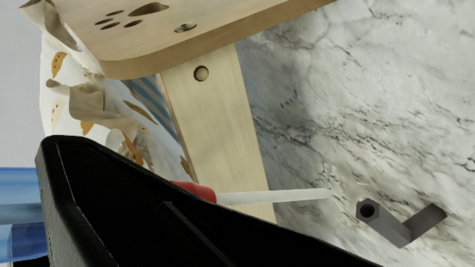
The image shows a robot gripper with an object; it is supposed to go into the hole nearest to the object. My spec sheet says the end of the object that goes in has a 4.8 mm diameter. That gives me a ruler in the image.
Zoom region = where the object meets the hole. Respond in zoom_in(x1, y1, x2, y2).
zoom_in(290, 130, 400, 240)
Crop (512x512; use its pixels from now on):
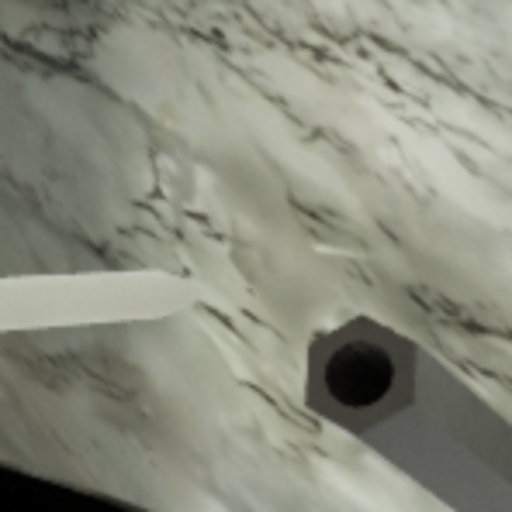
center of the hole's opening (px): [358, 373]
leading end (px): [200, 291]
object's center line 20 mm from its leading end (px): [92, 298]
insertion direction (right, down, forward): [0.61, 0.45, 0.65]
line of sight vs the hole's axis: 29.0°
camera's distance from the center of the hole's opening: 22.9 cm
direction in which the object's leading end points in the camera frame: [0.70, 0.07, 0.72]
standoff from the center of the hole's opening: 34.1 mm
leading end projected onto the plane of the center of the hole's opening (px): [333, 394]
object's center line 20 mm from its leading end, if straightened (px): [106, 218]

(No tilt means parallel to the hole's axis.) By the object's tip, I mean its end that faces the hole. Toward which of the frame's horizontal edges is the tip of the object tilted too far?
Toward the top edge

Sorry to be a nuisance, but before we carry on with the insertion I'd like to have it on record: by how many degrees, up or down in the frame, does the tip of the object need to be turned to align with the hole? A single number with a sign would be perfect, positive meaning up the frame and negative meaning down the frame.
-20.6°

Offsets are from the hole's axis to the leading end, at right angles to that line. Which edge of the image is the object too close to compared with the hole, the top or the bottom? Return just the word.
bottom

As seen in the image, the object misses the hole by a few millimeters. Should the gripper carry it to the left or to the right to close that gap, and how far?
To the right, 3.4 mm

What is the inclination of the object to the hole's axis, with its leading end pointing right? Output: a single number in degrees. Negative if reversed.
9.4
